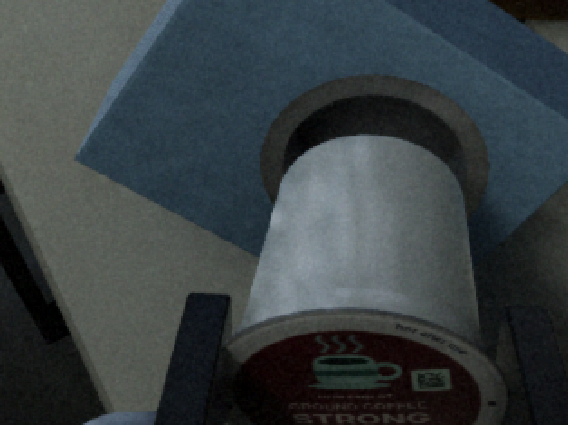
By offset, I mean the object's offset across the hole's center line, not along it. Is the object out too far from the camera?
No
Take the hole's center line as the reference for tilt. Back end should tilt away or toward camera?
toward
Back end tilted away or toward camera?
away
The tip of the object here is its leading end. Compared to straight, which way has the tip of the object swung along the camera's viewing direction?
Toward the camera
